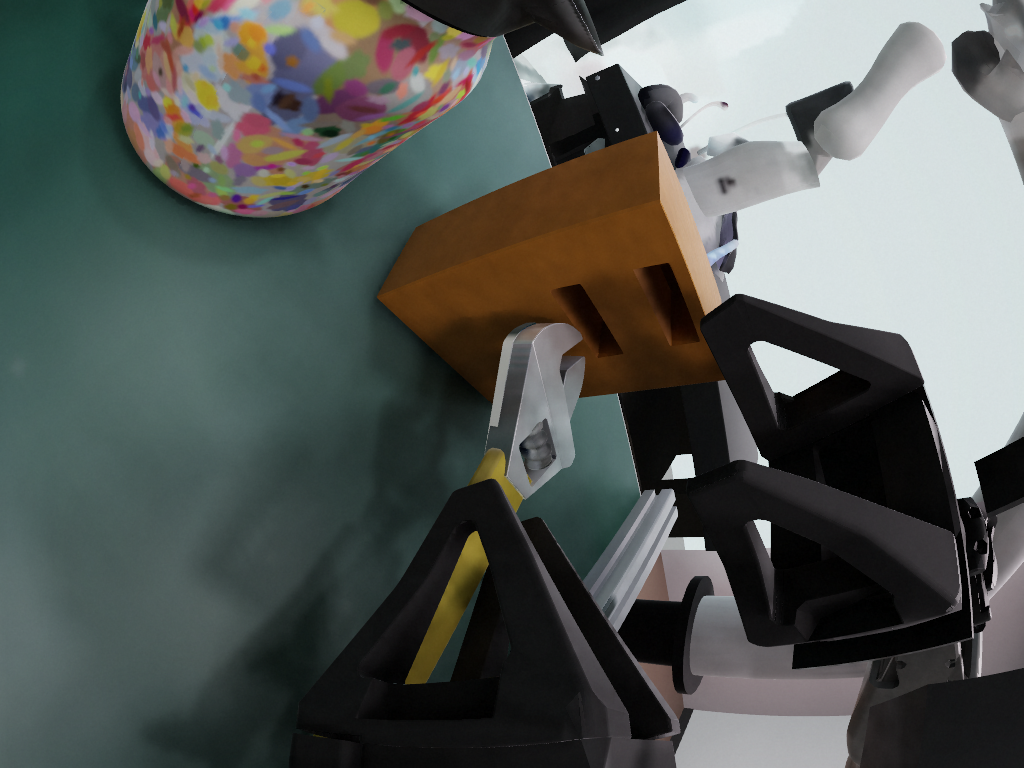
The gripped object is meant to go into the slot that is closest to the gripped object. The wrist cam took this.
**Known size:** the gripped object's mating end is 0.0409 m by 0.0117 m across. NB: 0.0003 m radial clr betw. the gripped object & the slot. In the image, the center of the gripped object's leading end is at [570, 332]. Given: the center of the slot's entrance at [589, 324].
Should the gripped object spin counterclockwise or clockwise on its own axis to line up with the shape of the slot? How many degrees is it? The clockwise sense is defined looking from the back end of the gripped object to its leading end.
counterclockwise, 4°

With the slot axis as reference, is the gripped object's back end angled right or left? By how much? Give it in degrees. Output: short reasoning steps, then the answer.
Leading end at [570, 332]
50 mm back along its center line: [512, 438]
If it were straight, that would be at [545, 452]
The difference has a component of 34.3 px left
At about 3.09 px/mm, that's 34.3 / 3.09 = 11.1 mm
Its back end leans asin(11.1 / 50) = 13° that way, so its leading end points right
Answer: left, 13°

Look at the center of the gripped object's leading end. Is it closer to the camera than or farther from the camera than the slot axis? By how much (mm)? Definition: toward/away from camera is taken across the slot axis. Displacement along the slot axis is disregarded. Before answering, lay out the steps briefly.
Leading end at [570, 332], slot at [589, 324]
Gap along the axis ≈ 2.3 mm
Pushed straight in, it lands at [570, 328]
Its miss has a component of 7.3 px farther from the camera
Scale that way ≈ 1.66 px/mm
Offset = 7.3 / 1.66 = 4.4 mm
Answer: farther, 4.4 mm

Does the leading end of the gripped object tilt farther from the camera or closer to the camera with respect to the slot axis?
farther

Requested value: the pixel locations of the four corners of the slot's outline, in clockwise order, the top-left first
[548, 290], [579, 282], [624, 353], [596, 358]

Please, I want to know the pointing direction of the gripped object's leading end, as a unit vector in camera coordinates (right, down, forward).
[0.44, -0.74, 0.51]

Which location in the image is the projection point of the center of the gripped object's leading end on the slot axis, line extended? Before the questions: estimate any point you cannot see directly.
[588, 328]

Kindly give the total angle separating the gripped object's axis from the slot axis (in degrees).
13°
